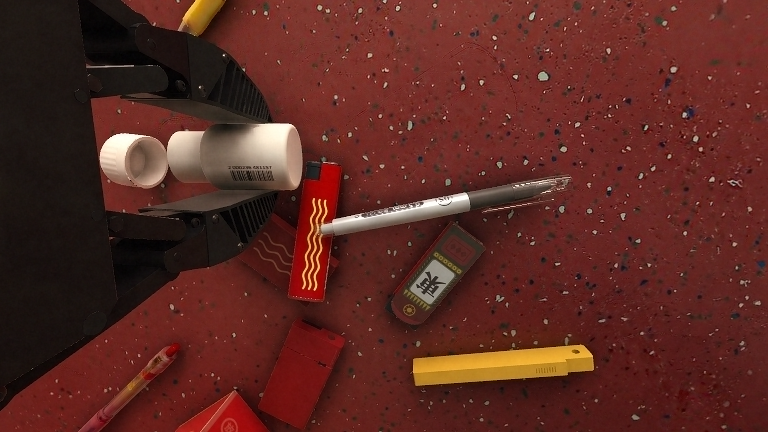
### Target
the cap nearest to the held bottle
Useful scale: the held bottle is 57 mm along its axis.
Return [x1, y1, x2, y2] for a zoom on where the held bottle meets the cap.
[40, 0, 380, 340]
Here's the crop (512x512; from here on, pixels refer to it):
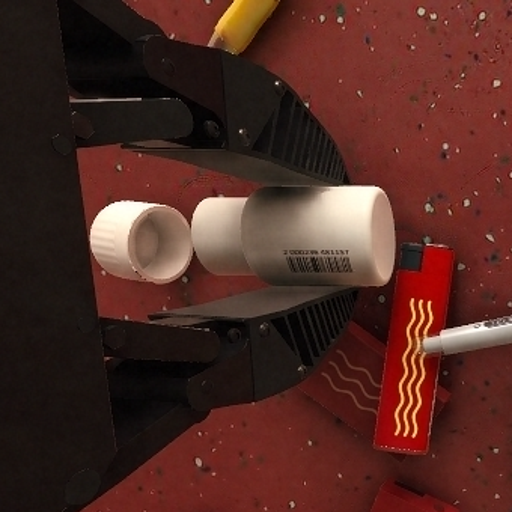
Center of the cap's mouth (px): x=163, y=245
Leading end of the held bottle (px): x=217, y=237
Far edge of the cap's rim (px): x=190, y=248
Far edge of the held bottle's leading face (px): x=238, y=241
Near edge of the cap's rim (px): x=131, y=241
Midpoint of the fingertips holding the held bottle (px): x=325, y=237
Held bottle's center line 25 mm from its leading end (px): x=290, y=237
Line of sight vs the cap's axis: 47.3 degrees
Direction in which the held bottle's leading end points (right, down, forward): [-1.00, 0.00, -0.01]
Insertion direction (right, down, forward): [-0.98, -0.15, 0.09]

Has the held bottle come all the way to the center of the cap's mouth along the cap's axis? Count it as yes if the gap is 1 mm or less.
No
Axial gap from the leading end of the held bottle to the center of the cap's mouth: 34.7 mm
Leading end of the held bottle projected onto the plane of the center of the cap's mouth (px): x=125, y=224

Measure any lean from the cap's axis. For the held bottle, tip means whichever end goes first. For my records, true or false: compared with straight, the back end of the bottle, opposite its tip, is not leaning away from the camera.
False

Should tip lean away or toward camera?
away

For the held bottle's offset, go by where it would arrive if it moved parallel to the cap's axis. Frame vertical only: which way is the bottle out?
Toward the top

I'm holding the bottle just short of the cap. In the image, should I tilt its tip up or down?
Up

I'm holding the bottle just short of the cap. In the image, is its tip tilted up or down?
Down

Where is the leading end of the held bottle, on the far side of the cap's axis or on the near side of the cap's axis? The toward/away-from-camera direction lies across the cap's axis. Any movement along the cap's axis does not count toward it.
Near side

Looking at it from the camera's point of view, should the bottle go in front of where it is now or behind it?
behind
